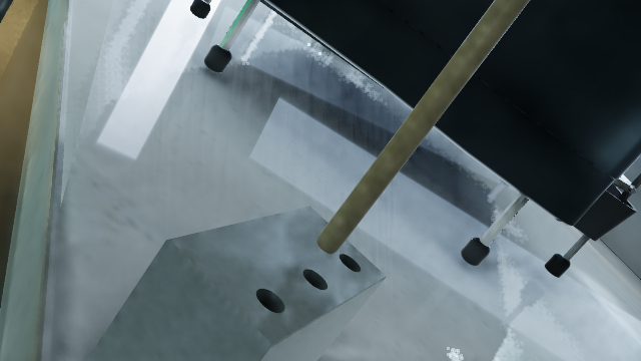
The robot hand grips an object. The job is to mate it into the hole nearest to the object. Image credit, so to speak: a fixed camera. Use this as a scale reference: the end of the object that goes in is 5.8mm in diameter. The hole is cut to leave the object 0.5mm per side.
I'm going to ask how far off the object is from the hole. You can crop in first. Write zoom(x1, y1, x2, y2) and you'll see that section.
zoom(220, 120, 410, 310)
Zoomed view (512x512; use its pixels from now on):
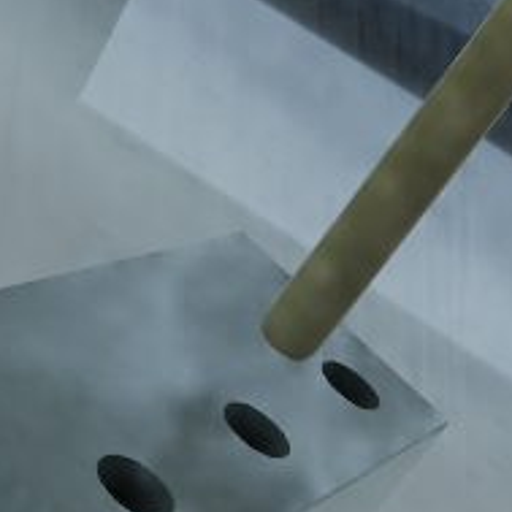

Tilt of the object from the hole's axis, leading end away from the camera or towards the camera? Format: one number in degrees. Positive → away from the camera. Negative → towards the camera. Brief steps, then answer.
If it were straight, the object would be seen about 67° from end-on
It's seen about 67° from end-on
Its back end leans 67 - 67 = 0°
Answer: 0

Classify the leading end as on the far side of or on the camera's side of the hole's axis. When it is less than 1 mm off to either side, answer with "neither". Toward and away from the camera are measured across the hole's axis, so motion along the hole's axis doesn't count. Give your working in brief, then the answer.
Leading end at x=281, y=345, hole at x=256, y=429
Gap along the axis ≈ 5.9 mm
Pushed straight in, it lands at x=244, y=393
Its miss has a component of 20.6 px away from the camera
Scale that way ≈ 4.86 px/mm
Offset = 20.6 / 4.86 = 4.2 mm
Answer: far side

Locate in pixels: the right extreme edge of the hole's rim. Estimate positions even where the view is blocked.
x=288, y=455

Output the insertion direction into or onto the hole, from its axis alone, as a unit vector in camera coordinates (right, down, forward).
[-0.56, 0.76, 0.32]
